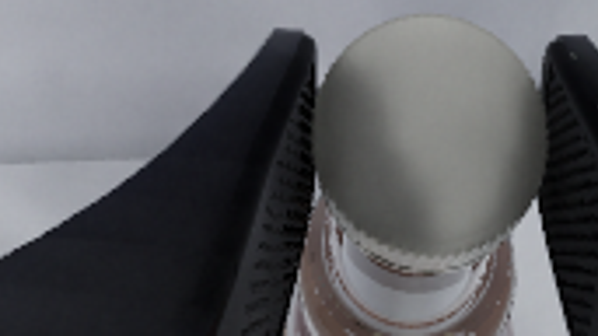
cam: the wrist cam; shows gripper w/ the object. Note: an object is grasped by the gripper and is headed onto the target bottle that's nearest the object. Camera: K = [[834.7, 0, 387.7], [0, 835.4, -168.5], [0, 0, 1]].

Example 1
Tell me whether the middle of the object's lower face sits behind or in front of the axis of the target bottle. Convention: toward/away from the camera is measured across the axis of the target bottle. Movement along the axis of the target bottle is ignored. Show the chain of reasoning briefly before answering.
Bottom at (425, 151), target bottle at (414, 200)
Gap along the axis ≈ 8.6 mm
Pushed straight on, it lands at (421, 176)
Its miss has a component of 25.2 px away from the viewer
Scale that way ≈ 6.63 px/mm
Offset = 25.2 / 6.63 = 3.8 mm
So: behind

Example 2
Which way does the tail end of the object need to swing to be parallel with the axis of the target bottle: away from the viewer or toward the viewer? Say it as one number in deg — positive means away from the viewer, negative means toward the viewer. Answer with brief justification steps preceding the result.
If it were straight, the object would be seen about 25° from end-on
It's seen about 13° from end-on
Its tail end leans 25 - 13 = 12° toward the viewer, so its bottom points away from the viewer
So: 12
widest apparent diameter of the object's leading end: 230 px
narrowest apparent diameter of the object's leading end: 217 px
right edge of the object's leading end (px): (534, 172)
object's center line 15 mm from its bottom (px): (430, 125)
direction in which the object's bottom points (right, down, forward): [0.00, 0.55, 0.84]
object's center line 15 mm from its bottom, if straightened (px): (433, 101)
